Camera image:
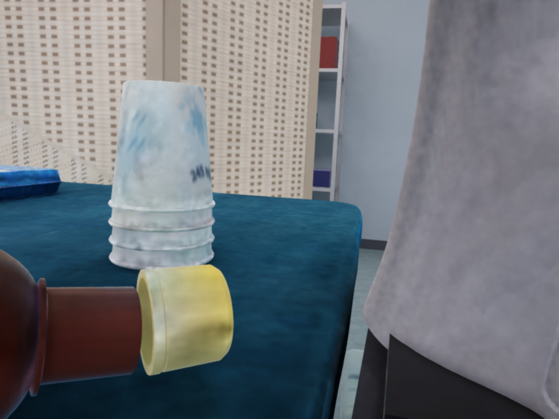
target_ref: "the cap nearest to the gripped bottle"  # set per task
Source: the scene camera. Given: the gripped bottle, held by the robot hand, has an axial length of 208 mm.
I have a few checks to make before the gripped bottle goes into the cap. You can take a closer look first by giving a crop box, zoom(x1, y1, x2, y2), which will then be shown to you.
zoom(20, 229, 210, 419)
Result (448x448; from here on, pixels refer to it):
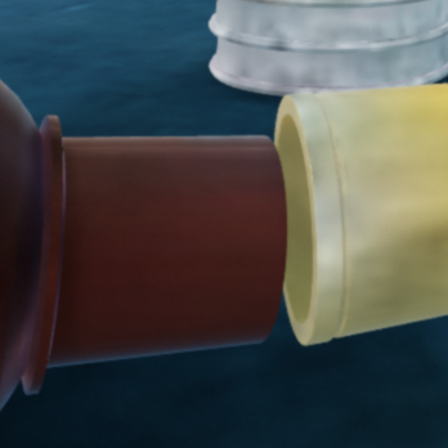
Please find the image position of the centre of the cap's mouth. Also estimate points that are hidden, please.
[293, 217]
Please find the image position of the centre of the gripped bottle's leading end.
[261, 236]
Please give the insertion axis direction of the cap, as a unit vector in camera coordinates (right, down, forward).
[0.89, -0.03, 0.45]
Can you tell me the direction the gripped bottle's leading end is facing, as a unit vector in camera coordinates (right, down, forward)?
[0.84, 0.08, 0.54]
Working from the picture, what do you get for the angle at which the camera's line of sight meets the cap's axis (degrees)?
81
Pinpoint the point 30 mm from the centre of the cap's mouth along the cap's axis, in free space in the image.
[21, 256]
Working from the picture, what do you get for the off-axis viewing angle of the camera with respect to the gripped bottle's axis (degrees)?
75
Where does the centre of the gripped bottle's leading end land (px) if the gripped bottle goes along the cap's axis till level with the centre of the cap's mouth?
[294, 231]
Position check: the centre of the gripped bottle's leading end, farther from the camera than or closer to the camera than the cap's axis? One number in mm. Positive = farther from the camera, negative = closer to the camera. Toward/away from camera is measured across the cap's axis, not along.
-0.2
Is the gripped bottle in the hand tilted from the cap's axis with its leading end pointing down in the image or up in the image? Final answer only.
down
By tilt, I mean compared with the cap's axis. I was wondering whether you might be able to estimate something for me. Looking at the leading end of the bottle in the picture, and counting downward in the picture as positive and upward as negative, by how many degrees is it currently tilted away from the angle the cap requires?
+5°
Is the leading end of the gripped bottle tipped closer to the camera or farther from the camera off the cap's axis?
farther
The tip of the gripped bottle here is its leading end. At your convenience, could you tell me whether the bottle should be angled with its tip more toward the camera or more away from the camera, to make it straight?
Toward
